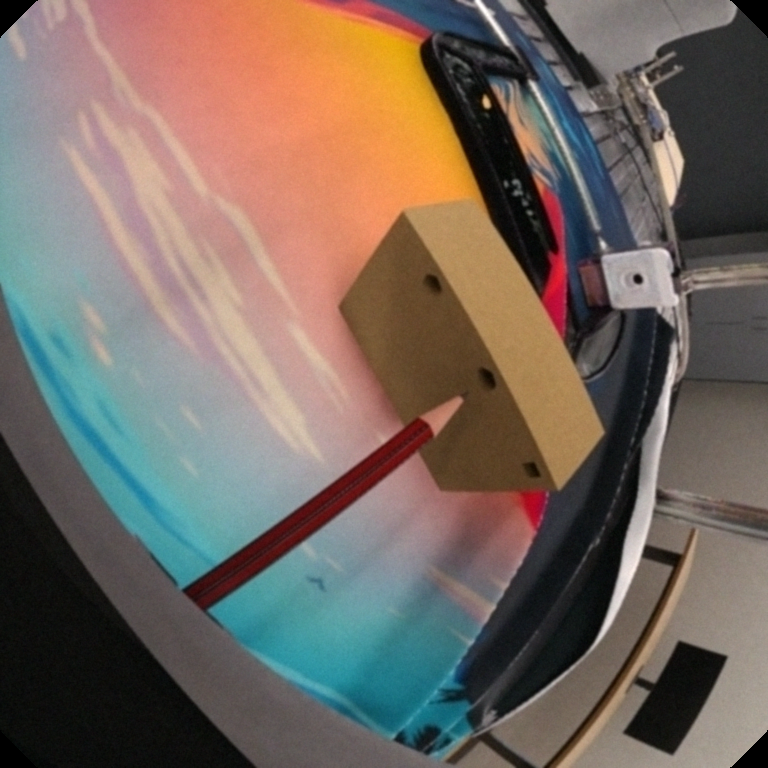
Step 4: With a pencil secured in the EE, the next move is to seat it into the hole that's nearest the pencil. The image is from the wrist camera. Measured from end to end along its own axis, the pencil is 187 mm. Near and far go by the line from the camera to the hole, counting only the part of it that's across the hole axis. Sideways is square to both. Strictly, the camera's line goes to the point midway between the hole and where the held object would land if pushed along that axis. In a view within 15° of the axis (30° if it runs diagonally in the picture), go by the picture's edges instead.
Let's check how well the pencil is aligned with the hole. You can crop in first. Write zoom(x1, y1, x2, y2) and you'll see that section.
zoom(370, 330, 520, 480)
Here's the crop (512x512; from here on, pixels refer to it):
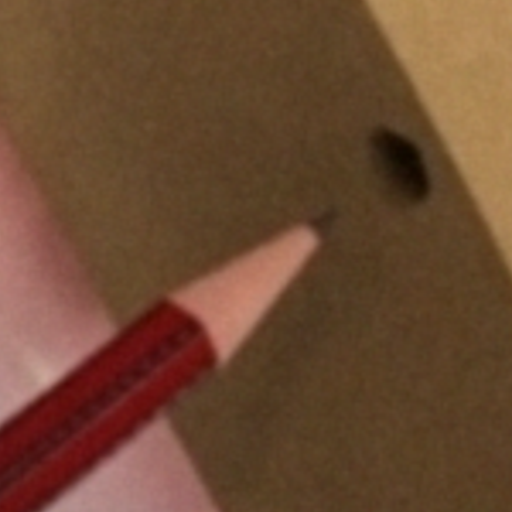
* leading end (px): (338, 210)
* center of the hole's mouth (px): (393, 169)
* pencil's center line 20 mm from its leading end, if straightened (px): (163, 325)
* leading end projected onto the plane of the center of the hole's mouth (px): (380, 181)
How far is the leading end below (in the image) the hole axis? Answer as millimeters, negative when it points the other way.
0.2
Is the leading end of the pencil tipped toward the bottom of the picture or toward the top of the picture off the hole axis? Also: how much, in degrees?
5.1° up
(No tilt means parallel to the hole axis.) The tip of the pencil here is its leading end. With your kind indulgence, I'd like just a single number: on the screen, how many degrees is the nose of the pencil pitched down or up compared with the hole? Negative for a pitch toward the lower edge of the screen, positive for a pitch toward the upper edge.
+5.1°
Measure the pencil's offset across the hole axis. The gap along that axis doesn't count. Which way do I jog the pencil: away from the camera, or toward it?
toward
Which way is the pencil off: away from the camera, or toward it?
away
